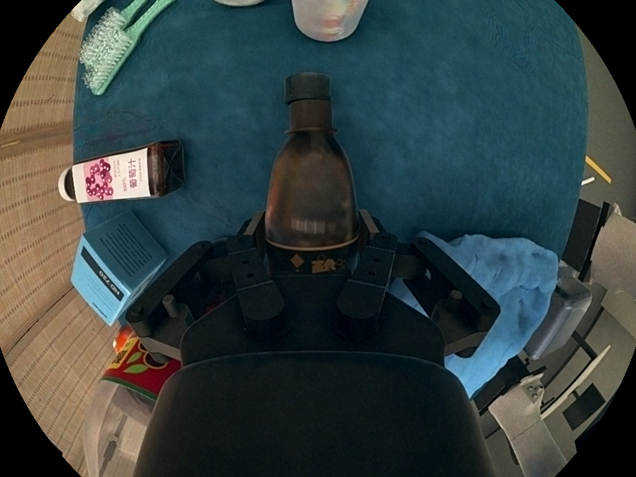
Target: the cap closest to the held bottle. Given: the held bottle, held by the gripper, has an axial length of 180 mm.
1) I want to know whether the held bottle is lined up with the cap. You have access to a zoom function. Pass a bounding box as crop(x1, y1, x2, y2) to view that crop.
crop(220, 60, 430, 270)
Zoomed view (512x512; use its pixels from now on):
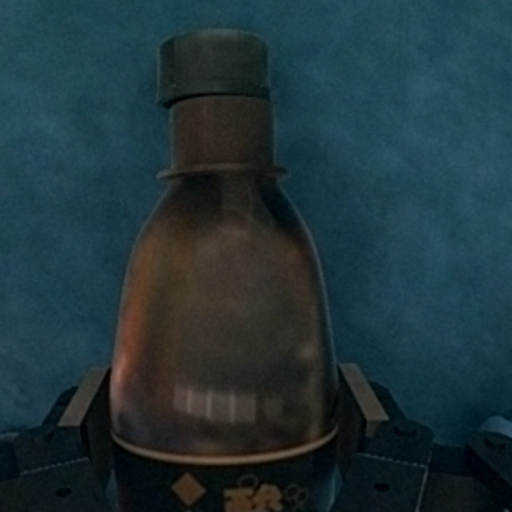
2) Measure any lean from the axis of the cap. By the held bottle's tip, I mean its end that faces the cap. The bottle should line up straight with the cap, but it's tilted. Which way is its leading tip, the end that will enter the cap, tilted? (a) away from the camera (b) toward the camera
a
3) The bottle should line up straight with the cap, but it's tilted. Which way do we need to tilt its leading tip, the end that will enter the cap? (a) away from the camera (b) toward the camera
b
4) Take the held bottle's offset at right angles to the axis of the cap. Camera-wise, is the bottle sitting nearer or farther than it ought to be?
nearer
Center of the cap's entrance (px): (213, 103)
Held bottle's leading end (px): (222, 108)
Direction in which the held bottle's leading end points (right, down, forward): [-0.01, -0.95, -0.32]
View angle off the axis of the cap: 79°
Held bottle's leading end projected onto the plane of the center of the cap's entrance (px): (222, 89)
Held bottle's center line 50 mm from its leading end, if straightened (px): (225, 304)
